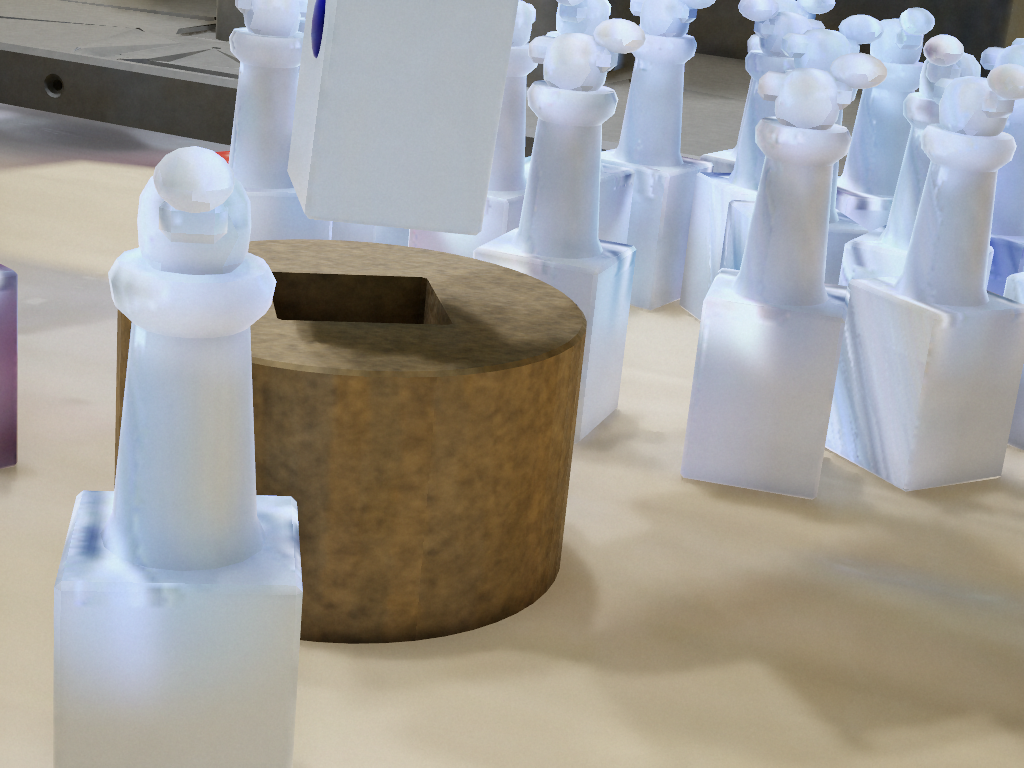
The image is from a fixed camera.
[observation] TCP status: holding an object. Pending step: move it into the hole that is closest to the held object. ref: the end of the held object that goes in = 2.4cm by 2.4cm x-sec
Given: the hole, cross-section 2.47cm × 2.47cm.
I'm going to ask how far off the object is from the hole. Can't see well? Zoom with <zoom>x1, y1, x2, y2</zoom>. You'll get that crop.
<zoom>80, 0, 670, 590</zoom>
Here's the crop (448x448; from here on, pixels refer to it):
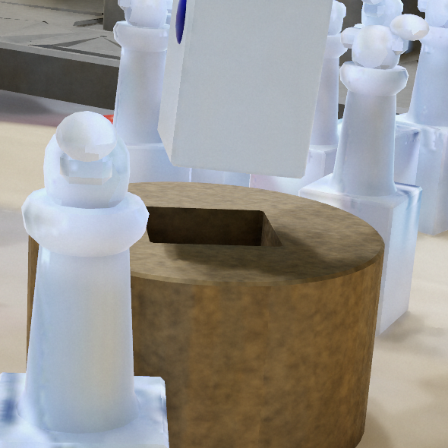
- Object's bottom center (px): [228, 155]
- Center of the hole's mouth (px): [209, 225]
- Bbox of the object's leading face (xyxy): [156, 132, 305, 180]
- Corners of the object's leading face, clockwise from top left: [156, 132], [279, 145], [305, 180], [170, 167]
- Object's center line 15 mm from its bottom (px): [239, 75]
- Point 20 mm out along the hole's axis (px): [216, 123]
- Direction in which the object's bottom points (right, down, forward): [-0.16, 0.93, 0.33]
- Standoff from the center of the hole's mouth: 16 mm
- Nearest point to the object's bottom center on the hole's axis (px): [215, 145]
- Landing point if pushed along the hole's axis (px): [222, 238]
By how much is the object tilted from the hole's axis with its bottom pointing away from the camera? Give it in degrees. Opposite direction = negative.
1
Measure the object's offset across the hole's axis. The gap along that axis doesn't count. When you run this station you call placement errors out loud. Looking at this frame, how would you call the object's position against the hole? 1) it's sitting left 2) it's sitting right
2
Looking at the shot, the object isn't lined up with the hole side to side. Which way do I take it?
Left
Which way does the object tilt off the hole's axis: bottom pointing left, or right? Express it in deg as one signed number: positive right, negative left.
-4
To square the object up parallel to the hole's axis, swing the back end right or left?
Left
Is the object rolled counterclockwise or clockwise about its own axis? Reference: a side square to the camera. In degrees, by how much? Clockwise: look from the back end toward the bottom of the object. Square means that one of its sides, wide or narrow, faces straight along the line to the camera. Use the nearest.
11° counterclockwise
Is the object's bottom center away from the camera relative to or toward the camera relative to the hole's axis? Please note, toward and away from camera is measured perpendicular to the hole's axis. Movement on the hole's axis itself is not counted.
Toward
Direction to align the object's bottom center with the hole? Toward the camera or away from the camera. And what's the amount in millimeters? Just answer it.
8 mm away
